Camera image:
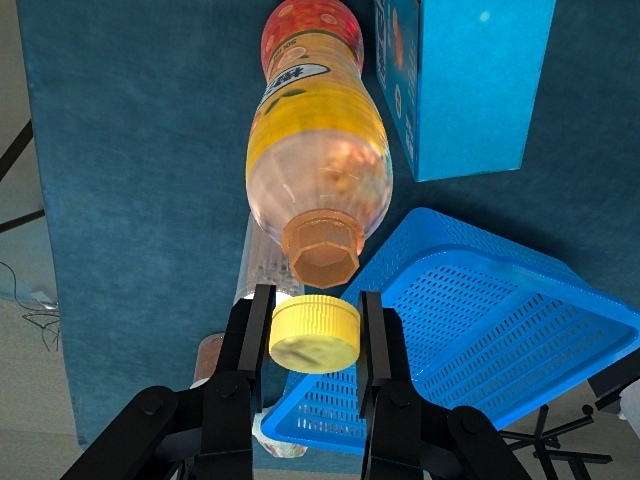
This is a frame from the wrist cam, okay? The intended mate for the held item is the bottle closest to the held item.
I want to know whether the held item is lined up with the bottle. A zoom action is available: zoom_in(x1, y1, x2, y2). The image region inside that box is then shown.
zoom_in(260, 240, 420, 400)
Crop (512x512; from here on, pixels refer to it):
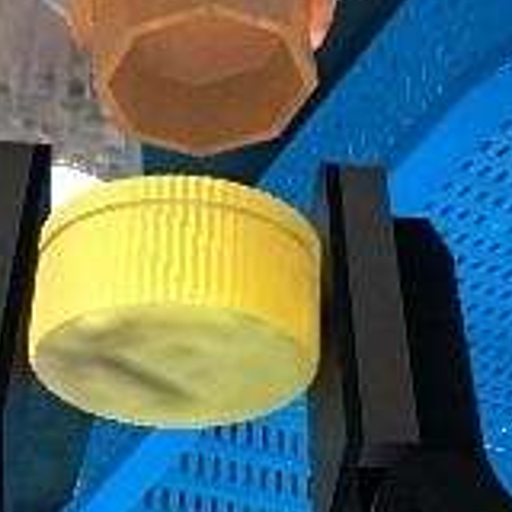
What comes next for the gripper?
Swing the held item's rear end 5° right and 6° to the near side, pivoting on its leading end. Shift the held item 4 mm right and 9 mm to the near side. Then guide it straight on.
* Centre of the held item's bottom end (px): (179,251)
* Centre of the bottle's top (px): (206,85)
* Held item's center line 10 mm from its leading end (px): (176,336)
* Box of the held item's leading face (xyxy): [38, 173, 320, 317]
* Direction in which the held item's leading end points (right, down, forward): [0.03, -0.76, 0.64]
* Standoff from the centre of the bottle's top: 16 mm
